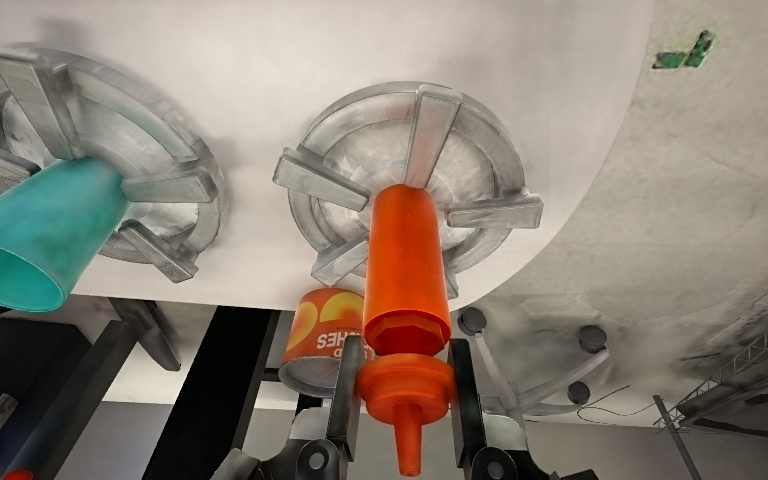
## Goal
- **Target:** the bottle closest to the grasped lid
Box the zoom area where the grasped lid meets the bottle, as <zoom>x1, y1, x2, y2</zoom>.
<zoom>260, 240, 500, 480</zoom>
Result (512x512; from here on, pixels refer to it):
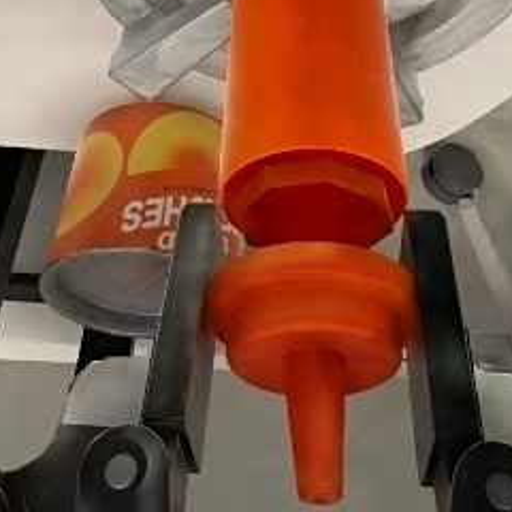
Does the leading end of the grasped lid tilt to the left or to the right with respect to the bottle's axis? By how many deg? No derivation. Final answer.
0°
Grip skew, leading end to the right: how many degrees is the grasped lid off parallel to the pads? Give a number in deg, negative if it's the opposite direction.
-1
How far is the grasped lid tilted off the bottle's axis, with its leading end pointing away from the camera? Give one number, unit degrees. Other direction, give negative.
-1
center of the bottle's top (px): [312, 222]
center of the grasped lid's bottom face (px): [312, 292]
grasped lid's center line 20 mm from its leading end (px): [312, 420]
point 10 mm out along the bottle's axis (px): [313, 275]
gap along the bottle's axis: 12.9 mm
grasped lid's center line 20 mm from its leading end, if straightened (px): [313, 420]
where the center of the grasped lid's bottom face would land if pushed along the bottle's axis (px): [312, 223]
